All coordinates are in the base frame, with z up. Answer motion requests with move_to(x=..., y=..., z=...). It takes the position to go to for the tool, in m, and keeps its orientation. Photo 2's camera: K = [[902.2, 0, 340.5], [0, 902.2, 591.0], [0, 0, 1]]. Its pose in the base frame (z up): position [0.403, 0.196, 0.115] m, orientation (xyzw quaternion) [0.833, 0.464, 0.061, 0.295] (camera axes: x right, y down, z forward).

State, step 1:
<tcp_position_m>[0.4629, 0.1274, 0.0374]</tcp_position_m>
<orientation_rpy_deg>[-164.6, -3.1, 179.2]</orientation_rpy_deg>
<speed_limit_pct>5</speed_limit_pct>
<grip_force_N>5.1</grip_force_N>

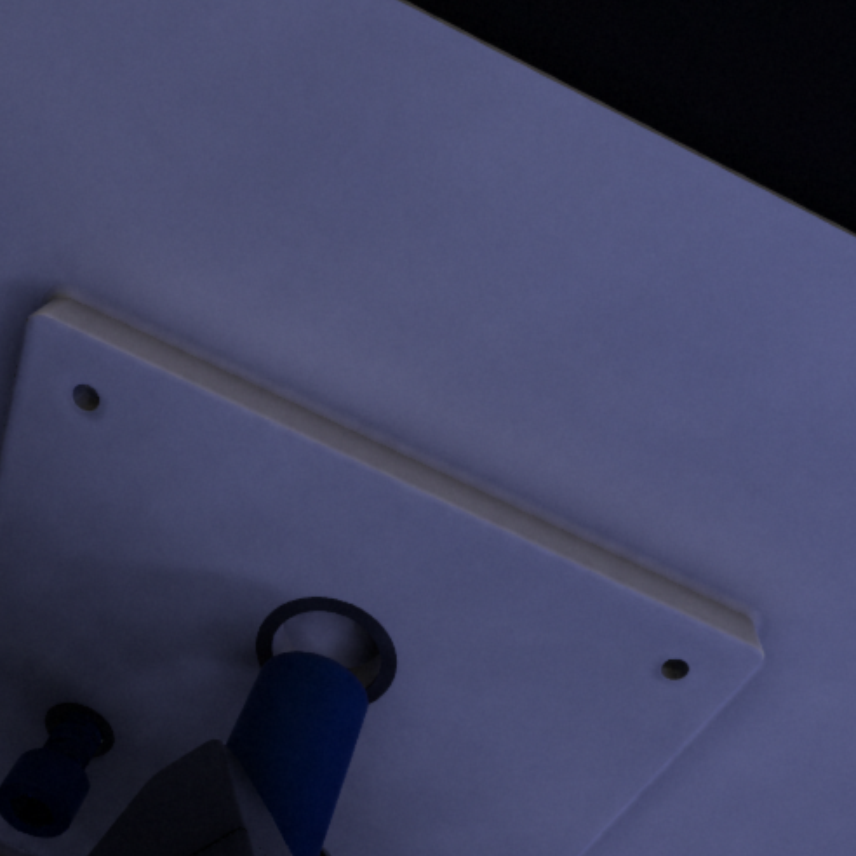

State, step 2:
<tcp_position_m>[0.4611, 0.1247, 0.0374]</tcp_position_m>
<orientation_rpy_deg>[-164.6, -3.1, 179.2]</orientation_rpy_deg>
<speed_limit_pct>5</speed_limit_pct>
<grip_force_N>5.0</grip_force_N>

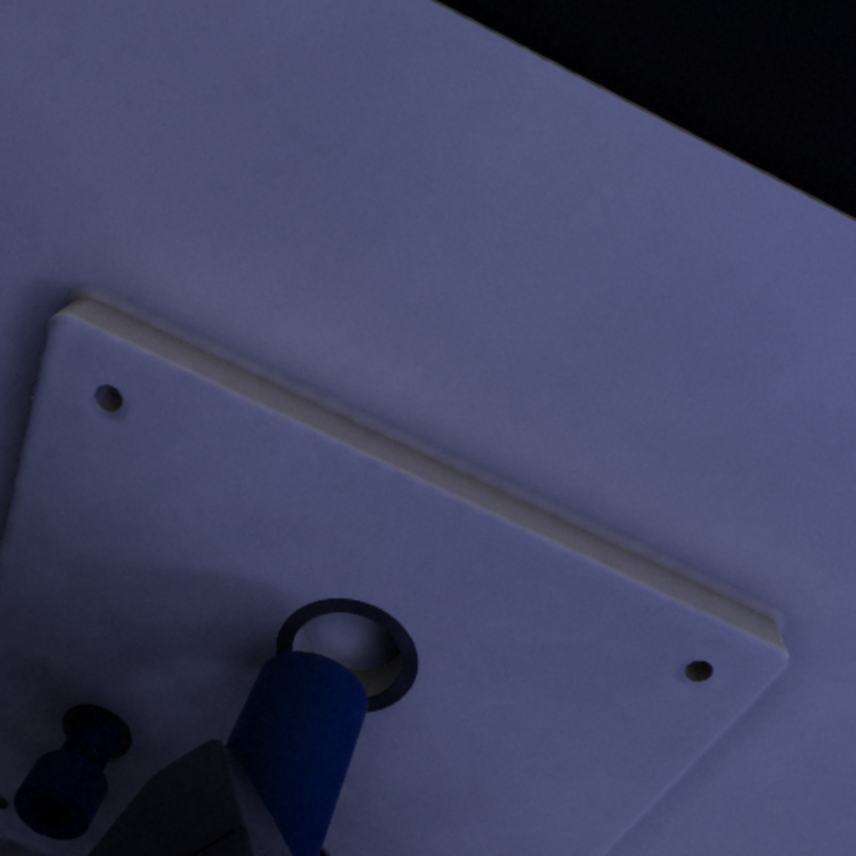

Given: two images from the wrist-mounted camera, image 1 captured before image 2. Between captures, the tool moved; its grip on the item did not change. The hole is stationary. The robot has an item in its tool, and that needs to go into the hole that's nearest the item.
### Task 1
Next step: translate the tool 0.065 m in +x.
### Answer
move_to(x=0.5261, y=0.1247, z=0.0374)
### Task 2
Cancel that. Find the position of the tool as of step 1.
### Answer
[0.4629, 0.1274, 0.0374]
